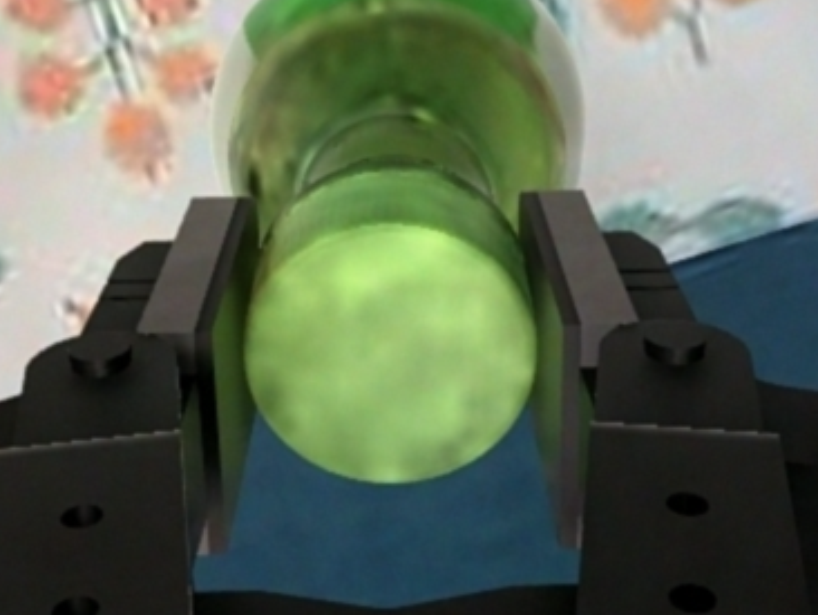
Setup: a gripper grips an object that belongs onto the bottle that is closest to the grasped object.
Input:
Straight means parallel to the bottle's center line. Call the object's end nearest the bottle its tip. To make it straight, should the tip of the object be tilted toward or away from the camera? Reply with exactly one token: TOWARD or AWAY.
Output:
AWAY

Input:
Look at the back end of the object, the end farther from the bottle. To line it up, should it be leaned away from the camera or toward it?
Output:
Toward it

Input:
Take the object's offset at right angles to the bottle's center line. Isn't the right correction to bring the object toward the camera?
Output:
No

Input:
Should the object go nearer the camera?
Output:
No
